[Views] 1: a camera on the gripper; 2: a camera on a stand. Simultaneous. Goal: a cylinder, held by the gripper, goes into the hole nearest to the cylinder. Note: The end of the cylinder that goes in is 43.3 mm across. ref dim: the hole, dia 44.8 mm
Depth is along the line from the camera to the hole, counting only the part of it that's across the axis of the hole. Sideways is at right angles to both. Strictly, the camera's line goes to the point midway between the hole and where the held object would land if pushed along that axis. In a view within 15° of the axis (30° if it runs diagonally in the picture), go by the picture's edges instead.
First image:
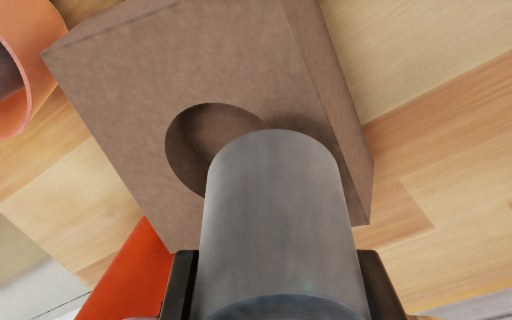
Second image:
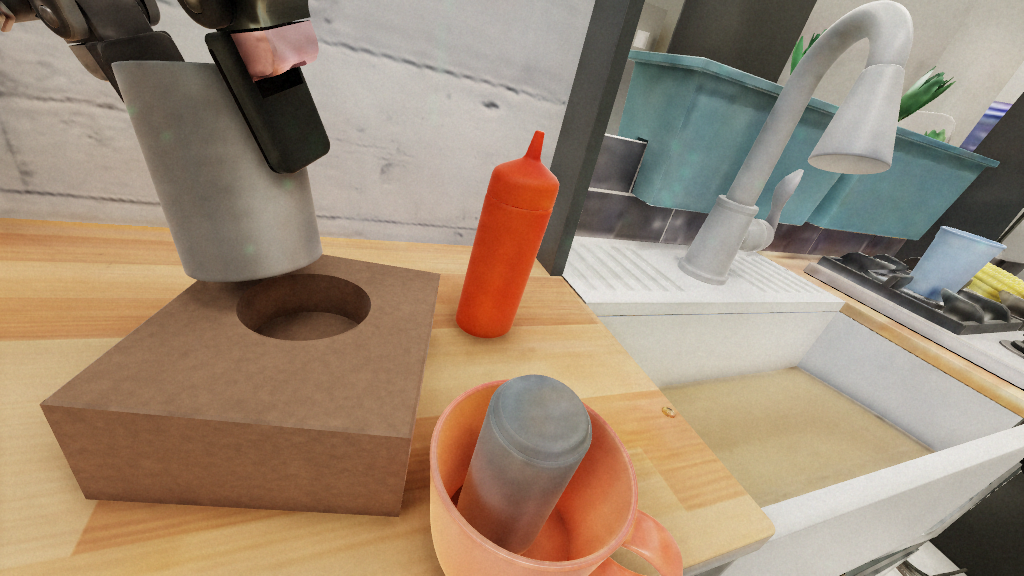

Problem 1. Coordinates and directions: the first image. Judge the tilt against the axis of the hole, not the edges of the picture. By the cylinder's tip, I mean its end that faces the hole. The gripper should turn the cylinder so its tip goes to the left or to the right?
So the tip goes to the right.

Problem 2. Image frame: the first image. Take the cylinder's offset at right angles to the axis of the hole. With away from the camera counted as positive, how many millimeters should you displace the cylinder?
8 mm

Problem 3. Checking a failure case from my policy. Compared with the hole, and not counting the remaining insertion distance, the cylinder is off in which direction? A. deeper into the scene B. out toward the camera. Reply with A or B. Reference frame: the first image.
B

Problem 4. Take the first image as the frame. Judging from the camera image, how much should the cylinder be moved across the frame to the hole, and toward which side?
18 mm toward the left

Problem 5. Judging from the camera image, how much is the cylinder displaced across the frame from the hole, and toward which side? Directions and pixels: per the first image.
18 mm toward the right

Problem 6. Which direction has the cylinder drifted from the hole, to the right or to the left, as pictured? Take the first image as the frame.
It has drifted to the right.
